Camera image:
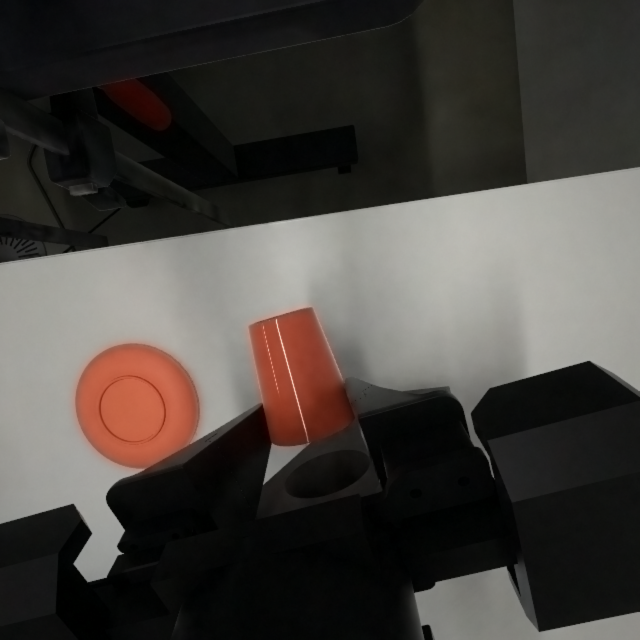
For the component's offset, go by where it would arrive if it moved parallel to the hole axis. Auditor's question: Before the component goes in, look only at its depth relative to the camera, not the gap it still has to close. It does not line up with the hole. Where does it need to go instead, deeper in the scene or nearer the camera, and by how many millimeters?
Deeper in the scene, 2.4 mm
